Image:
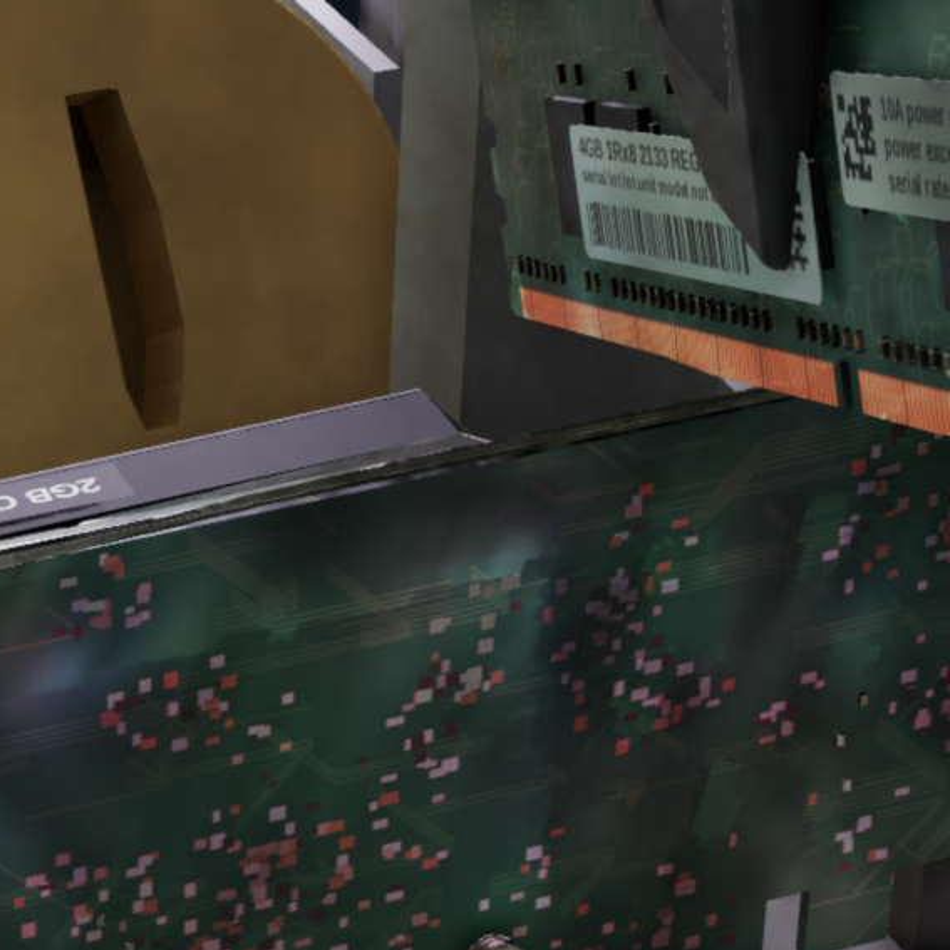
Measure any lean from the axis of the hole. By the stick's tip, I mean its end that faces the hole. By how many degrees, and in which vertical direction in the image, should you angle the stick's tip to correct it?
8.6° down

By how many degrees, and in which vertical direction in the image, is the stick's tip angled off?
8.6° up

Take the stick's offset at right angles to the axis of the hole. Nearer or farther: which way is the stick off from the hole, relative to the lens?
Nearer

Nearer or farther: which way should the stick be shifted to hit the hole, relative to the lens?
Farther

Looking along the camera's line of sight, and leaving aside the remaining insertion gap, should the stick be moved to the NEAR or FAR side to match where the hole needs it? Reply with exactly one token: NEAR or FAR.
FAR

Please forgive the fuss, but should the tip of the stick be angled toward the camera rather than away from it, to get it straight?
Yes
